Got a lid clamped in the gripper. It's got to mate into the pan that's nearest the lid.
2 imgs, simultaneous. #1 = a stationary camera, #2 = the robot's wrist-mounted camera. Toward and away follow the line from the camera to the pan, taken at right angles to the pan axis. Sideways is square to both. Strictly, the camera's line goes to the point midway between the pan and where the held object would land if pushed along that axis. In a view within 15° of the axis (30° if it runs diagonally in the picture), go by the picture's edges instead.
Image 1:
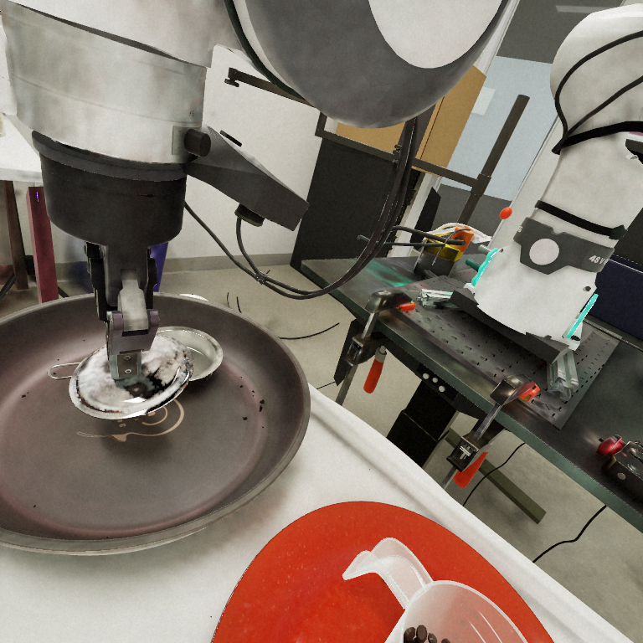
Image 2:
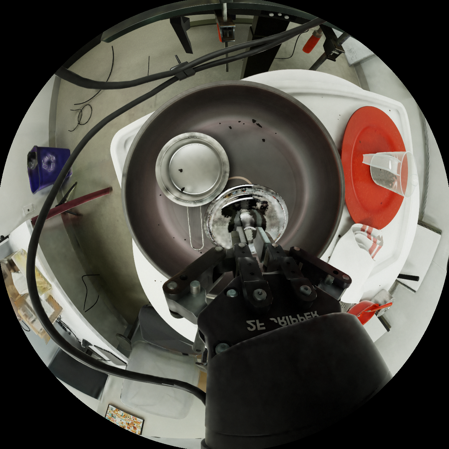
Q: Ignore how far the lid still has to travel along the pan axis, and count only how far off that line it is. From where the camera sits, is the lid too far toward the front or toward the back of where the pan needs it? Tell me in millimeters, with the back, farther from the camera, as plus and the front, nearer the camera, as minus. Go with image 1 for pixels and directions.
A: -14.4 mm
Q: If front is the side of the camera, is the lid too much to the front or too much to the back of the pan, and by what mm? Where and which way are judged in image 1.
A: Too much to the front, 14.4 mm.
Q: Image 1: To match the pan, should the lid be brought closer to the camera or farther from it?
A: Farther
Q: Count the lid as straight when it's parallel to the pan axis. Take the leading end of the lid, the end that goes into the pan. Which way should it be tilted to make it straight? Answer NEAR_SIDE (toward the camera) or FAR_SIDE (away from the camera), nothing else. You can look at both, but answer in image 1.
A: NEAR_SIDE
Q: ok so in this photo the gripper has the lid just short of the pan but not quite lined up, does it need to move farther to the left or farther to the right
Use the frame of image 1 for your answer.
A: farther to the right
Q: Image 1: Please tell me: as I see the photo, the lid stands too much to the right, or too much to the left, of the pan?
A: Too much to the left
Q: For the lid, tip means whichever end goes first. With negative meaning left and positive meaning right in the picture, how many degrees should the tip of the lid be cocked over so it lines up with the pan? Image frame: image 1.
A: -13°
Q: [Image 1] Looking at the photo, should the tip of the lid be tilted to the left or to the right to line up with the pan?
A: To the left.
